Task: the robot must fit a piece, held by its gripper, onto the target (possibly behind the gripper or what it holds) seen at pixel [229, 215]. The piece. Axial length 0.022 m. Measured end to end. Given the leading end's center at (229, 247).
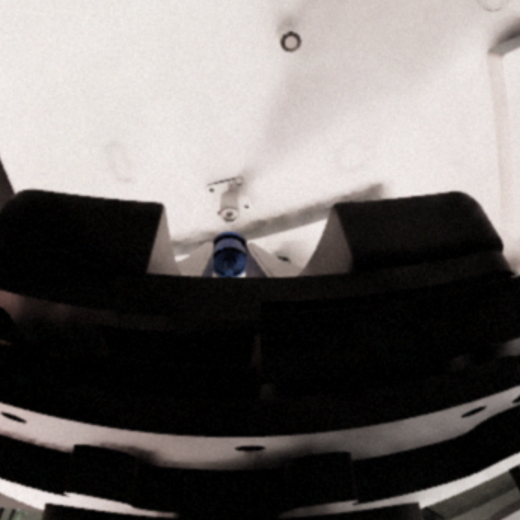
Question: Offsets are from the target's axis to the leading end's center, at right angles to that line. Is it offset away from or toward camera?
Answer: Away

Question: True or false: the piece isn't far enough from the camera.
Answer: False

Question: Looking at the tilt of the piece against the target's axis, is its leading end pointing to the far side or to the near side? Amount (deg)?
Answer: 12 deg to the far side

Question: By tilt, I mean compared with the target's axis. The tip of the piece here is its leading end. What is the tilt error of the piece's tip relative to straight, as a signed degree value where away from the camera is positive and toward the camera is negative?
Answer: +12°
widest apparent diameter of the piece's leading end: 38 px
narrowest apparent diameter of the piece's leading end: 33 px
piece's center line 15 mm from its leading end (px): (229, 264)
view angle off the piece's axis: 24 deg
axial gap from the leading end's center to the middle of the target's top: 18 mm
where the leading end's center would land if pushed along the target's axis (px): (228, 223)
